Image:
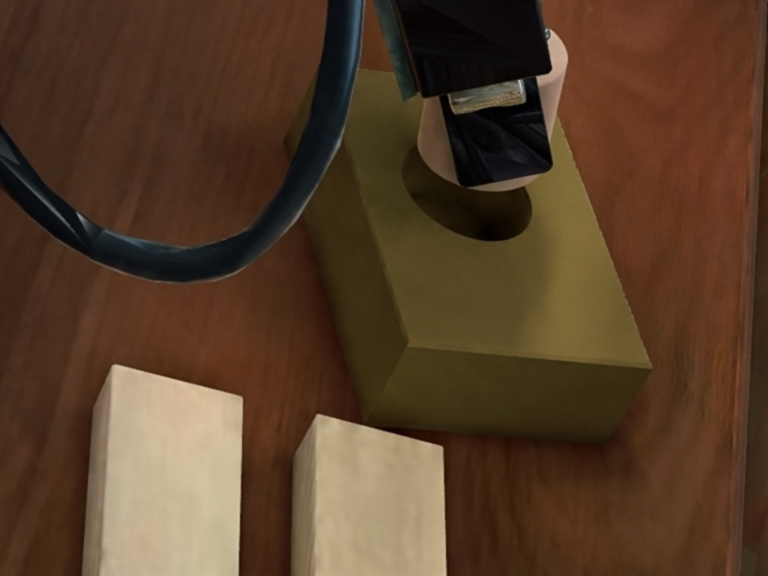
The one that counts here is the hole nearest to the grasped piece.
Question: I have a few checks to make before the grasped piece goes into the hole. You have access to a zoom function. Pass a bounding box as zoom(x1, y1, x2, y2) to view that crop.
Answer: zoom(360, 40, 580, 260)
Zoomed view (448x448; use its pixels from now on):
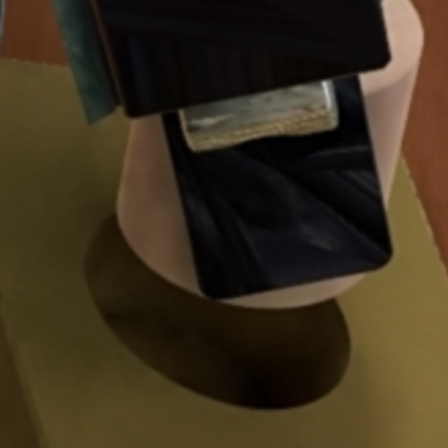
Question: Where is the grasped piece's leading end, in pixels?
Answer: [246, 226]
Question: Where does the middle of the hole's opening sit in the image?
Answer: [218, 304]
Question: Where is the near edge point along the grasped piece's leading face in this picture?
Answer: [207, 301]
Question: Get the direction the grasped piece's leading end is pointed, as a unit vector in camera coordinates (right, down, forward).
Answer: [-0.13, 0.75, 0.65]
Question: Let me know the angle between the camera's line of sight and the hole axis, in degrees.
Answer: 53 deg
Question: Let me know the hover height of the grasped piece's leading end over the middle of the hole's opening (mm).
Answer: 10.4 mm
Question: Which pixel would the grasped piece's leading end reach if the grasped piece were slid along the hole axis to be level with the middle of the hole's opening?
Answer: [211, 293]
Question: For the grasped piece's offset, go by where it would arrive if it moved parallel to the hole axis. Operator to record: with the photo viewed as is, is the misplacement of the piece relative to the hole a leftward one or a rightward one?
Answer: Leftward
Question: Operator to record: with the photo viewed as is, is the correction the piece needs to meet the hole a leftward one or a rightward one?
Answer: Rightward
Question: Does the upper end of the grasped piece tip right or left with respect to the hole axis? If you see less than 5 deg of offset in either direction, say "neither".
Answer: left
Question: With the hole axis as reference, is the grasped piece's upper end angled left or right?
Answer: left
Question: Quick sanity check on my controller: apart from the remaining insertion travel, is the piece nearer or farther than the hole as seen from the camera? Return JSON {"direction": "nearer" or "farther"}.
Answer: {"direction": "farther"}
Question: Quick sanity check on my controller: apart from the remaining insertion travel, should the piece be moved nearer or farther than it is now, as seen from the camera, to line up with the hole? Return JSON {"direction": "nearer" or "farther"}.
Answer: {"direction": "nearer"}
